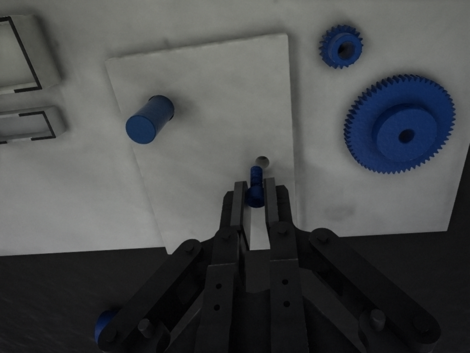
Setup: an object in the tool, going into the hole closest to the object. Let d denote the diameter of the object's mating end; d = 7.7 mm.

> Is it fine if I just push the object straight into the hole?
Not yet. Tilt the object's back end 18° nearer to the camera, pivoting on its leading end. Move the object 3.7 mm to the right and 3.9 mm nearer to the camera. Then slide it straight in.
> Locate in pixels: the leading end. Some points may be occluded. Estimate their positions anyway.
(256, 169)
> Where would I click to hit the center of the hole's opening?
(262, 162)
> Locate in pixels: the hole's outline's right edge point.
(269, 162)
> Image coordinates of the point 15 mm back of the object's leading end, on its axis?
(256, 187)
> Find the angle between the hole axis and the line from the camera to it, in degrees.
27
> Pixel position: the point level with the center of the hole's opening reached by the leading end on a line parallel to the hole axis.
(256, 167)
